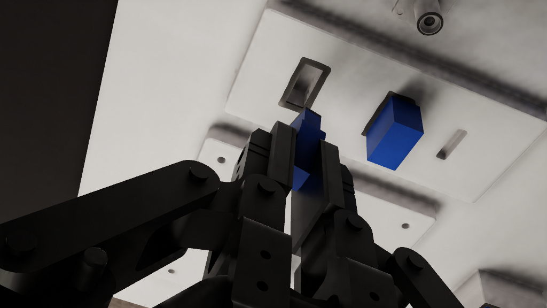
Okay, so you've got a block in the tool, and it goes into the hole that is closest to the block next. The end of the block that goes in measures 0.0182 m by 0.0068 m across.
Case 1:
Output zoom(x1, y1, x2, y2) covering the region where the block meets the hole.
zoom(220, 20, 390, 190)
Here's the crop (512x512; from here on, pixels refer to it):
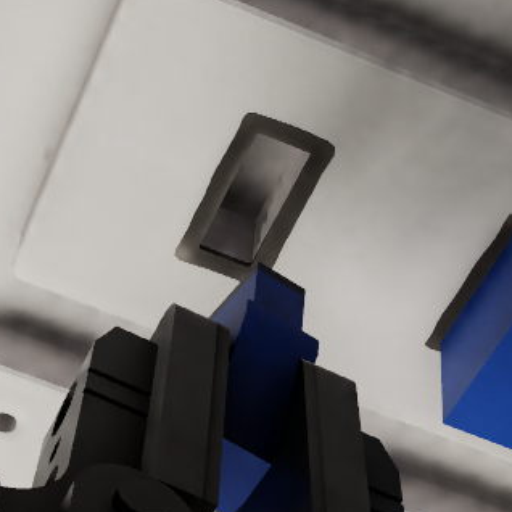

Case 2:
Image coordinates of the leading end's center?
(238, 323)

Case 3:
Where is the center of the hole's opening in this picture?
(253, 202)

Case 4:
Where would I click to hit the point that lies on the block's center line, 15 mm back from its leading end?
(227, 406)

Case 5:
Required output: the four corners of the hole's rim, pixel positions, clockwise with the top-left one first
(257, 131), (313, 153), (250, 268), (197, 248)

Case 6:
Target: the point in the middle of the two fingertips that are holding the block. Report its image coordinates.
(221, 438)

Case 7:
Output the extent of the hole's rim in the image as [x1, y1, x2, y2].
[197, 131, 313, 268]

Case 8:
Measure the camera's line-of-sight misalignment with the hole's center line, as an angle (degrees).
35°

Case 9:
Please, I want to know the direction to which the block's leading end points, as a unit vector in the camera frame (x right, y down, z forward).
[0.12, -0.66, 0.74]

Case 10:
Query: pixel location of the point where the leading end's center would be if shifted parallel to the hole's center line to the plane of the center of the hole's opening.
(248, 234)

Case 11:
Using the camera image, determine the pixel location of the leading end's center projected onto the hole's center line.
(243, 291)

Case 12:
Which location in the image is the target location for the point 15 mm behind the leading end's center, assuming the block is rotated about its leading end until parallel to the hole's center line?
(229, 406)

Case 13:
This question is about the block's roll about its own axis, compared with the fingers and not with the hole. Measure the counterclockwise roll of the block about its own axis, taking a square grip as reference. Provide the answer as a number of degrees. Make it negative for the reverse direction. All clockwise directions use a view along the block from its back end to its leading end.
-8

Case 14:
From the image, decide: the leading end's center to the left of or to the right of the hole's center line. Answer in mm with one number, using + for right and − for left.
-0.2

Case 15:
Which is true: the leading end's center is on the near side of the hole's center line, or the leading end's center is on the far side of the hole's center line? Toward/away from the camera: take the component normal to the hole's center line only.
far side

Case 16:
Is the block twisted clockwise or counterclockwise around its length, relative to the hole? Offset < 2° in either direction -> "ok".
clockwise

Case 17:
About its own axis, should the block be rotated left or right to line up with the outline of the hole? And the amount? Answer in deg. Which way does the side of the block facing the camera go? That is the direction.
left, 11°

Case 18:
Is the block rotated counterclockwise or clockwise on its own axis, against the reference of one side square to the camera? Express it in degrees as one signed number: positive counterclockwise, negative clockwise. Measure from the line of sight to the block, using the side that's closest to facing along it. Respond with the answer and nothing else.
-28
